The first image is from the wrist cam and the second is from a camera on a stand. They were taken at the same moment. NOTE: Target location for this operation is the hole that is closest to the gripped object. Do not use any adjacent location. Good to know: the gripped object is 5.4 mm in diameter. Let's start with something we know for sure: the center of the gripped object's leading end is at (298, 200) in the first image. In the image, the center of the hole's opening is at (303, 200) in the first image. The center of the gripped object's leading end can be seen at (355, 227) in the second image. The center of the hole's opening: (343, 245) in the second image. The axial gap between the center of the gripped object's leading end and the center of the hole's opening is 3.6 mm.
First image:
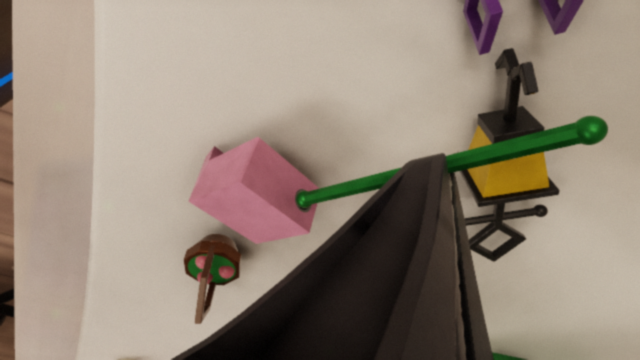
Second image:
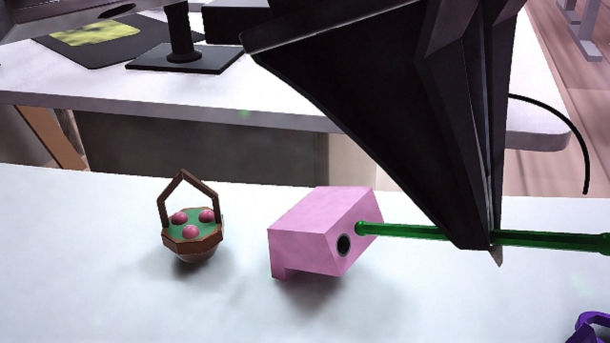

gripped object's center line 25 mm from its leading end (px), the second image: (419, 232)
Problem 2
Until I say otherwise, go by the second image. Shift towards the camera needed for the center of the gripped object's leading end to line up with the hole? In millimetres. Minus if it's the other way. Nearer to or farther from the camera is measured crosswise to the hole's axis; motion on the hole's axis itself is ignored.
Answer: 1
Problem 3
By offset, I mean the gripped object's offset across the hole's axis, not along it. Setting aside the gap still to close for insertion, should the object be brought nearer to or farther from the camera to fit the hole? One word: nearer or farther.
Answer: nearer
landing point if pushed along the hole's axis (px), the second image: (347, 227)
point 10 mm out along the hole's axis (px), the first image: (326, 194)
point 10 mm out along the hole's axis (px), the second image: (367, 247)
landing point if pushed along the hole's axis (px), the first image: (290, 202)
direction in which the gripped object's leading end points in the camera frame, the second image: [-0.70, 0.03, 0.72]
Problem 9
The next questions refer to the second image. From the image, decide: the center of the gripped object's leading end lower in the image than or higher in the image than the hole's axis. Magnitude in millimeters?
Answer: 6 mm higher
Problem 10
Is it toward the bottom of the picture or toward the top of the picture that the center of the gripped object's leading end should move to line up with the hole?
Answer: down
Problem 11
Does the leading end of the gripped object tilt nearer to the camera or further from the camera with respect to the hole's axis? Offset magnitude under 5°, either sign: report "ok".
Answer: ok
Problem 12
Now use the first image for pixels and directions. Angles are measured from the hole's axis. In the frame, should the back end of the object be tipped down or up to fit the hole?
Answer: up
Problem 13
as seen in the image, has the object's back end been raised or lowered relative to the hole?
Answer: it's been lowered.
